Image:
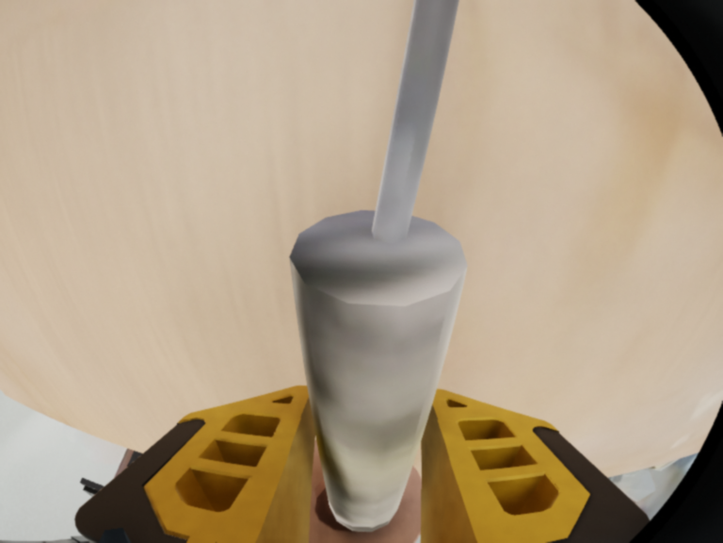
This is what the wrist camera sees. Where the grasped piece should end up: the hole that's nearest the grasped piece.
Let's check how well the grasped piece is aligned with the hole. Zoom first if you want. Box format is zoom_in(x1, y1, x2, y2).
zoom_in(240, 293, 490, 543)
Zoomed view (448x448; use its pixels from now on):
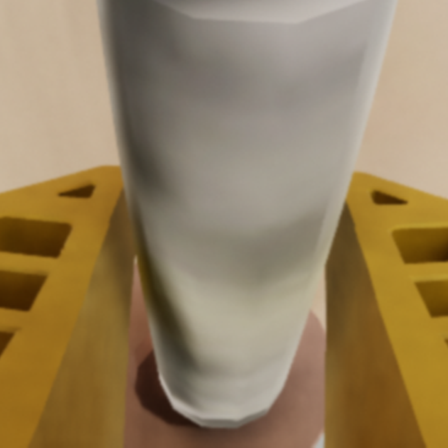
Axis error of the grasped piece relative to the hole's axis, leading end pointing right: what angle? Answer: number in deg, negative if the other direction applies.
-1
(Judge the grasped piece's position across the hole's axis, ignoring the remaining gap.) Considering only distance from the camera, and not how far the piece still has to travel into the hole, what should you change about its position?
Move it farther from the camera
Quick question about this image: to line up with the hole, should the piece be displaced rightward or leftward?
It should be displaced leftward.
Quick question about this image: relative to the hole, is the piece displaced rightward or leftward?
It's displaced rightward.
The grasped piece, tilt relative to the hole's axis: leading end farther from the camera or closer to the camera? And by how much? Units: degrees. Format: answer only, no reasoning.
farther, 1°
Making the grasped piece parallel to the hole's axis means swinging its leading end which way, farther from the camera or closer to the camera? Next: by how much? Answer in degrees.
closer, 1°
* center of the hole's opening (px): (192, 371)
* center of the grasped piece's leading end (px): (222, 372)
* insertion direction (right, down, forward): [-0.02, 0.82, 0.57]
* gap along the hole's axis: 2.2 mm
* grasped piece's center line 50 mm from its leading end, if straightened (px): (230, 270)
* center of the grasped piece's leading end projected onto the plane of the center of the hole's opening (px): (222, 375)
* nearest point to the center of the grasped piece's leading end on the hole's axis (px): (192, 368)
